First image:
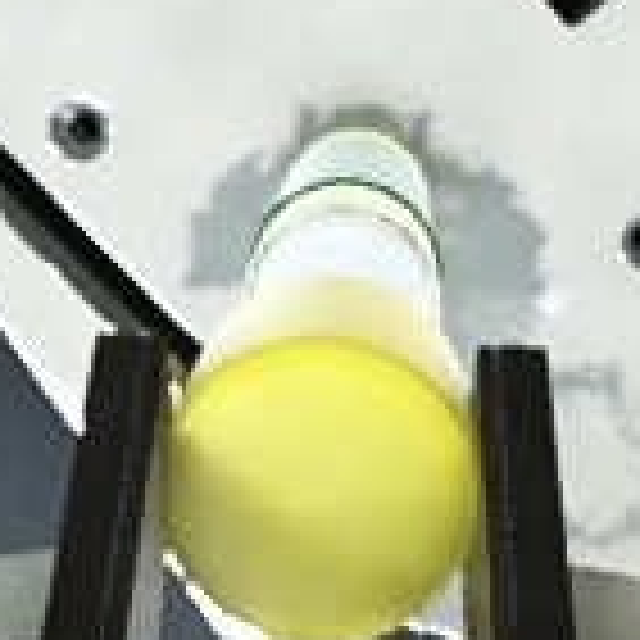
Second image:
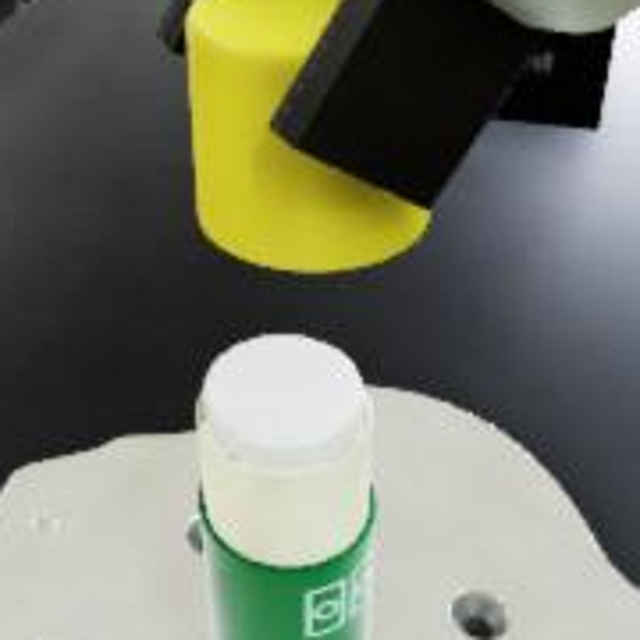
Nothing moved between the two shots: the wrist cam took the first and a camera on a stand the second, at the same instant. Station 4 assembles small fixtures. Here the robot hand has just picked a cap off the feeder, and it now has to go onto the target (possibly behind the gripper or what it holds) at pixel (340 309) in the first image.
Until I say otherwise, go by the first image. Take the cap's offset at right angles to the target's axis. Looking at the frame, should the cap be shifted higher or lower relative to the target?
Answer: Higher
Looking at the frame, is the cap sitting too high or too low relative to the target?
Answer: Too low
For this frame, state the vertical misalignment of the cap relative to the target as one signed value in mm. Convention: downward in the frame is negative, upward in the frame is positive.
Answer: -5 mm
